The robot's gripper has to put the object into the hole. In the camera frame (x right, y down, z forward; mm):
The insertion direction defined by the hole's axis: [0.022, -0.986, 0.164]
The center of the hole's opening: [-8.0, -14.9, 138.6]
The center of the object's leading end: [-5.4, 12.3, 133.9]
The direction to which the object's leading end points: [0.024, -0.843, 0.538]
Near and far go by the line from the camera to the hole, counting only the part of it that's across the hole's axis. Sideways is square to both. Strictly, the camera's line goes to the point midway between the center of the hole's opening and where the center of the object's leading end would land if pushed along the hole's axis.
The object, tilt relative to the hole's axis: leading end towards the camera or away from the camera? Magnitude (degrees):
away, 23 degrees

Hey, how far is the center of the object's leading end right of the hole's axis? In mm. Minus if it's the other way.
+3.2

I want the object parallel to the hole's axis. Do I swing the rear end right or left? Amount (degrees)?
right, 1 degree
